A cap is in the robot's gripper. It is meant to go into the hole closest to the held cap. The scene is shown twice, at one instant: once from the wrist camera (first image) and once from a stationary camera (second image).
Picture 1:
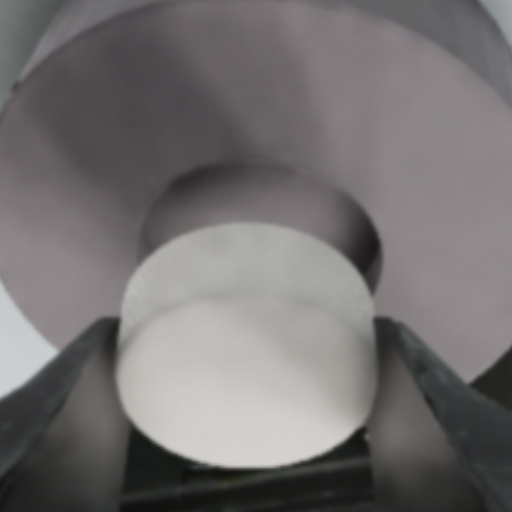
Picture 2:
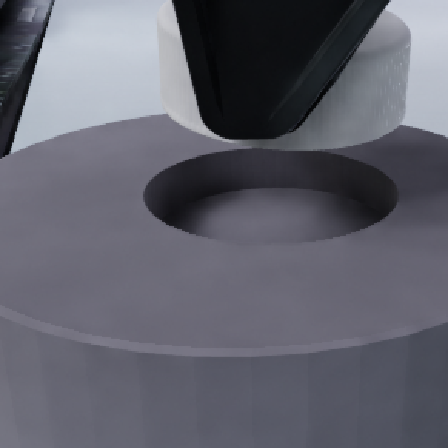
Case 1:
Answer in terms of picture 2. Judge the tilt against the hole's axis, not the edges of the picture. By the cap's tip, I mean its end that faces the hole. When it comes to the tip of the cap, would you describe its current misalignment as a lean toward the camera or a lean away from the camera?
Away

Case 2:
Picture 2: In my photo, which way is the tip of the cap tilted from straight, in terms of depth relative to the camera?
Away from the camera

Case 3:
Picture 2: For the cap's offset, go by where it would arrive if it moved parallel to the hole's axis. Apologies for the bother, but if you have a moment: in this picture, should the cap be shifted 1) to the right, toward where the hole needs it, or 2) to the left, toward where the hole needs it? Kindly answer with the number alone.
2

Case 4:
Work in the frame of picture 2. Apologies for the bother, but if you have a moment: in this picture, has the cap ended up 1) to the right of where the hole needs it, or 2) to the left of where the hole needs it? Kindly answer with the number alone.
1

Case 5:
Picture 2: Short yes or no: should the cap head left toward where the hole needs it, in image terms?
Yes
